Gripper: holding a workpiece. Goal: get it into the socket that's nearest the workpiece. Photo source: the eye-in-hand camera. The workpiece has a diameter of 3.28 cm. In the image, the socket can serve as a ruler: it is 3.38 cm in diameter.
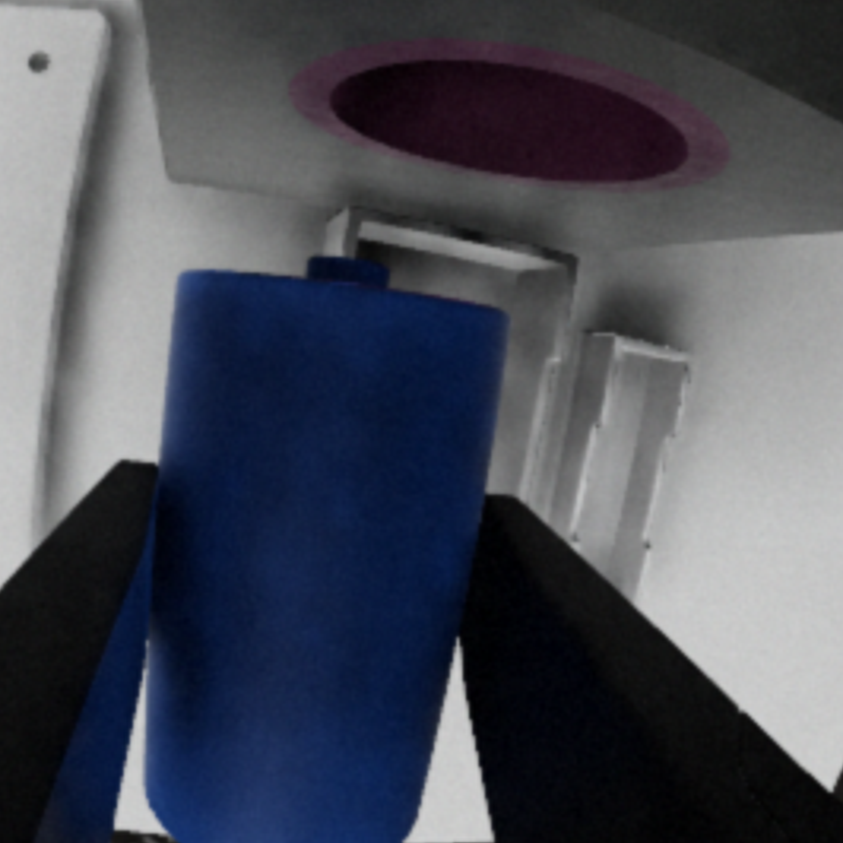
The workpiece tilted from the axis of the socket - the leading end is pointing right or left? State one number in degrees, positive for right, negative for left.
-1
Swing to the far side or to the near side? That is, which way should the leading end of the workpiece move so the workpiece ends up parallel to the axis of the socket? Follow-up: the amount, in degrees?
far side, 2 degrees
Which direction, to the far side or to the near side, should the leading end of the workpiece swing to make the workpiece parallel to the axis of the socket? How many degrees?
far side, 2 degrees
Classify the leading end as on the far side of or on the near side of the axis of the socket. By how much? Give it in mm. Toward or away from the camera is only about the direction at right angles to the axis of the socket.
far side, 4.1 mm
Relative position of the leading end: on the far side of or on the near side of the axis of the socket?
far side
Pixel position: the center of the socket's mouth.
(507, 132)
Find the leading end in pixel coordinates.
(349, 260)
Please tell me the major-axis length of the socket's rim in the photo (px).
363 px
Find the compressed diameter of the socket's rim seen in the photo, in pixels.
110 px
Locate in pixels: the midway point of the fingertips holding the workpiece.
(303, 516)
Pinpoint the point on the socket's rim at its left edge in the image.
(328, 105)
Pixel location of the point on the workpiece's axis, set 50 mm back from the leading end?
(291, 717)
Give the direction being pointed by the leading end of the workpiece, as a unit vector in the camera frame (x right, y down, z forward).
[0.12, -0.98, -0.18]
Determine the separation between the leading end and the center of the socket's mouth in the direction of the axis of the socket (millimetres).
14.3 mm
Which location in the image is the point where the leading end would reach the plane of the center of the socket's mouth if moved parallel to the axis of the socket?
(370, 123)
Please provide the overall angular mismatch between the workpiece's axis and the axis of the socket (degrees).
2 degrees
